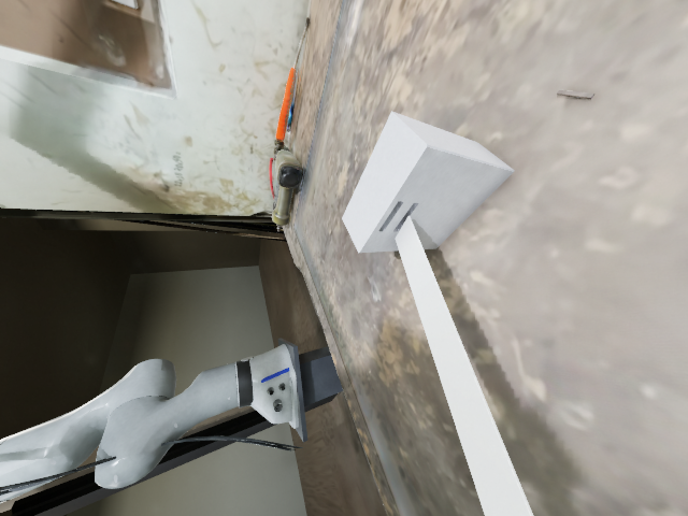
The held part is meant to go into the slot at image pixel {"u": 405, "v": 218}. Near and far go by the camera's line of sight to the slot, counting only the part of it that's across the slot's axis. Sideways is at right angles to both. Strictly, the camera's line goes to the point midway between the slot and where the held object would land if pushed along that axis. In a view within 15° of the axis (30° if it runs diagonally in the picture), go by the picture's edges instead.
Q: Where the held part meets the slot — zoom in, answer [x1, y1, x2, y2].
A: [330, 140, 510, 320]
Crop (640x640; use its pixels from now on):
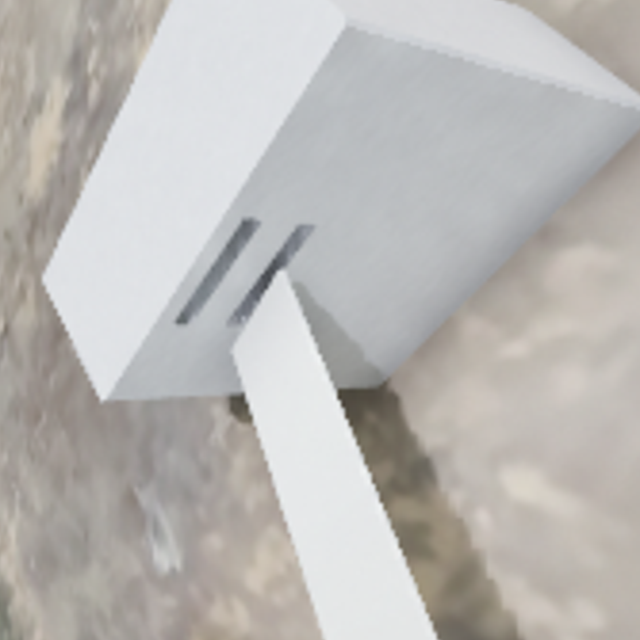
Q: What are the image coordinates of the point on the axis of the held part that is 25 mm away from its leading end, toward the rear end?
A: (295, 417)
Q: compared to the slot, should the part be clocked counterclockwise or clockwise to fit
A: clockwise
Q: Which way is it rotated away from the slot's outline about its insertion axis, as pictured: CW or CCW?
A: CCW
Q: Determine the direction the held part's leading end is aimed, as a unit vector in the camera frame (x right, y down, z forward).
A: [-0.09, -0.78, 0.62]
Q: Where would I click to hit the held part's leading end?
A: (256, 312)
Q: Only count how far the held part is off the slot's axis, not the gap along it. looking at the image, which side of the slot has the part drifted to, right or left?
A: left
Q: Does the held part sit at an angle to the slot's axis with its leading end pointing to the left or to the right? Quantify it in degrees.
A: 9.6° right
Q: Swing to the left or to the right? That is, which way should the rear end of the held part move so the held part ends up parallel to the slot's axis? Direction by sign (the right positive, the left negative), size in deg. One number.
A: 9.6
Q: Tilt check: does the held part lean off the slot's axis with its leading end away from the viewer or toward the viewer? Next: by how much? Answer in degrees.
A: 12.5° away
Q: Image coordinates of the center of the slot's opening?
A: (268, 278)
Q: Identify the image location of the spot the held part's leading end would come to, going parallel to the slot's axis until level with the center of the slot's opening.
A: (250, 303)
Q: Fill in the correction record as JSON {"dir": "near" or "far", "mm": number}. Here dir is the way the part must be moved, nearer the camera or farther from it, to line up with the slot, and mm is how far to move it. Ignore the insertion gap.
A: {"dir": "near", "mm": 3.9}
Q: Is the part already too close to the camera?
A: No
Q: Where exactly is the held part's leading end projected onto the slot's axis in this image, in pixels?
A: (274, 286)
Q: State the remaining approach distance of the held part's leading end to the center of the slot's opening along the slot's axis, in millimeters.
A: 2.2 mm
